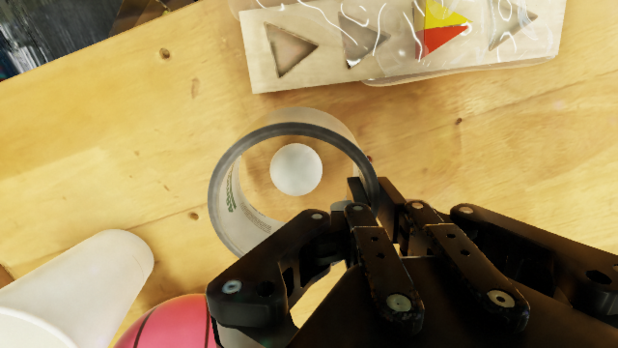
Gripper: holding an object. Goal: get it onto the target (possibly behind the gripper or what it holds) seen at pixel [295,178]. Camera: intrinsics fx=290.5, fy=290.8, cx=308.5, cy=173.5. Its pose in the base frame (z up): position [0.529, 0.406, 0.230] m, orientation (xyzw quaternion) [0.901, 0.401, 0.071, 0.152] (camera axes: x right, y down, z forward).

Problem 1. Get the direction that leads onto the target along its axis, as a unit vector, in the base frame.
[0.00, 0.00, -1.00]
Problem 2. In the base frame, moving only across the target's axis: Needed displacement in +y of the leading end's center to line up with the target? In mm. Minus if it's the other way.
-3.6
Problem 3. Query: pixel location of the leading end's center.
(295, 172)
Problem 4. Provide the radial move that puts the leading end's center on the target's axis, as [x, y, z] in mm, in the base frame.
[3.8, -3.6, 0.0]
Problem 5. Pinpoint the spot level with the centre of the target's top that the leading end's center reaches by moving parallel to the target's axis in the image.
(295, 171)
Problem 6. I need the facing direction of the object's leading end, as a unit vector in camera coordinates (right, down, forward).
[0.00, -0.37, 0.93]
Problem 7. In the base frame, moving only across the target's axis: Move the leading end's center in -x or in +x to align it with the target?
+x
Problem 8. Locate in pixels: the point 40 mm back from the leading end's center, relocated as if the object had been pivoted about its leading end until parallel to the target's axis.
(292, 196)
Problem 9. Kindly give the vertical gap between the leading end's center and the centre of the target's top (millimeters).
2.6 mm
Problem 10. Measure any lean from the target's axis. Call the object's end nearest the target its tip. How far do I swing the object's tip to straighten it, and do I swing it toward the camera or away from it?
2.2°, away from the camera
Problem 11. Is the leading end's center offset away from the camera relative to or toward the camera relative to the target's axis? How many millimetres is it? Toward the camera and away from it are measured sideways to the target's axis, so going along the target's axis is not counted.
toward, 5.2 mm
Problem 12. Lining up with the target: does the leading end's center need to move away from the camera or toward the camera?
away
